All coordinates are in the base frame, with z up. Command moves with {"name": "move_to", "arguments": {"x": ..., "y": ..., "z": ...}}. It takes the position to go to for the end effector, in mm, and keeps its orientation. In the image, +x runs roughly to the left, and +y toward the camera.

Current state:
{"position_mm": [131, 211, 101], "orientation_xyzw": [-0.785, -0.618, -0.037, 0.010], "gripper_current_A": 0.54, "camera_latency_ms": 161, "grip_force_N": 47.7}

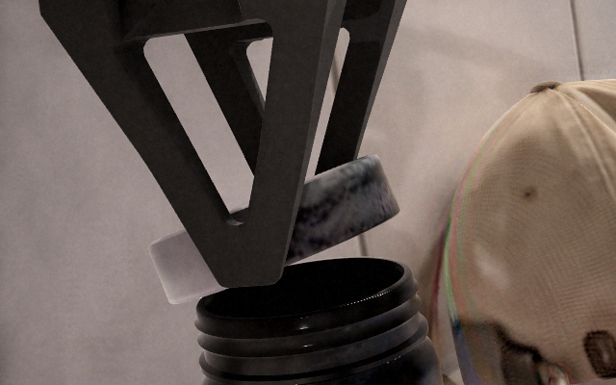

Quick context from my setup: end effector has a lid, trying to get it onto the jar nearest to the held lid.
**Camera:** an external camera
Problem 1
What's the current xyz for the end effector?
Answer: [131, 211, 101]
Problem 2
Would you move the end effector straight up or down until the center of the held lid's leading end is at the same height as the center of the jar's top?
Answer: {"name": "move_to", "arguments": {"x": 131, "y": 211, "z": 93}}
